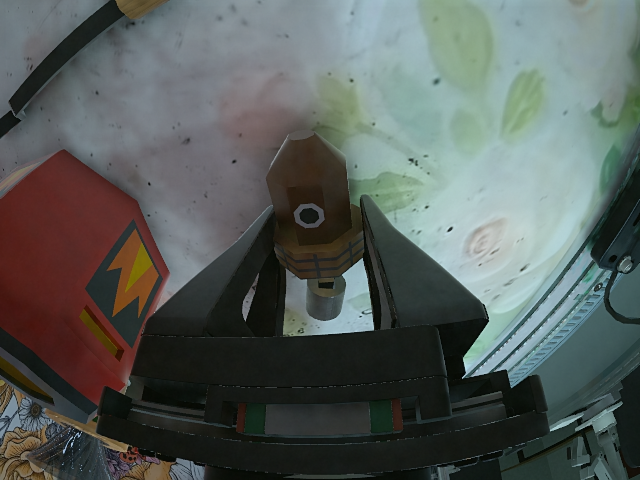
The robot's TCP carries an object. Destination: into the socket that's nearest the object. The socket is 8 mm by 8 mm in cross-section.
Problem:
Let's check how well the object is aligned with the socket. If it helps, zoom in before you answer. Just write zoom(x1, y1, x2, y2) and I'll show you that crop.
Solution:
zoom(270, 220, 370, 320)
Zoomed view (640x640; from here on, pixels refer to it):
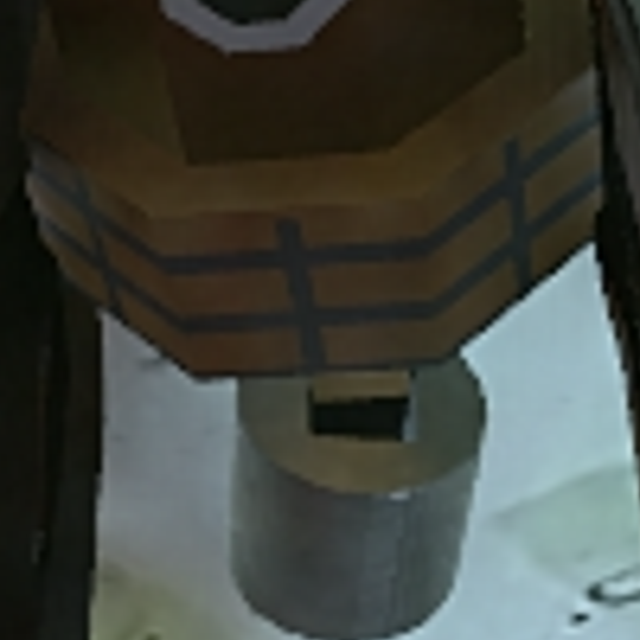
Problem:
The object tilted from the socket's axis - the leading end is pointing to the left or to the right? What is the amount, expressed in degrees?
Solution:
12 degrees right
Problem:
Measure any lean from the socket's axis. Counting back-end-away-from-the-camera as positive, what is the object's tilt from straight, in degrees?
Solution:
-3 degrees
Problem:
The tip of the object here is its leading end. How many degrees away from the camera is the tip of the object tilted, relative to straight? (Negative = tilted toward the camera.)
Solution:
3°
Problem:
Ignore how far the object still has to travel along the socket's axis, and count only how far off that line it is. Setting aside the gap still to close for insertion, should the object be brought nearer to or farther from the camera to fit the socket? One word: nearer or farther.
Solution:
nearer
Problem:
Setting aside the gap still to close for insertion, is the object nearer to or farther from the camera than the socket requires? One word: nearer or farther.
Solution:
farther
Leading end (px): (363, 365)
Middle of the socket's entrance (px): (362, 399)
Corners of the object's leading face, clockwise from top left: (318, 333), (411, 327), (410, 397), (314, 403)
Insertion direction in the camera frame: [-0.07, 0.78, 0.62]
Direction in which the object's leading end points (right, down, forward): [0.14, 0.75, 0.64]
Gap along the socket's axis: 2 mm
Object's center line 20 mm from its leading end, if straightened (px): (390, 155)
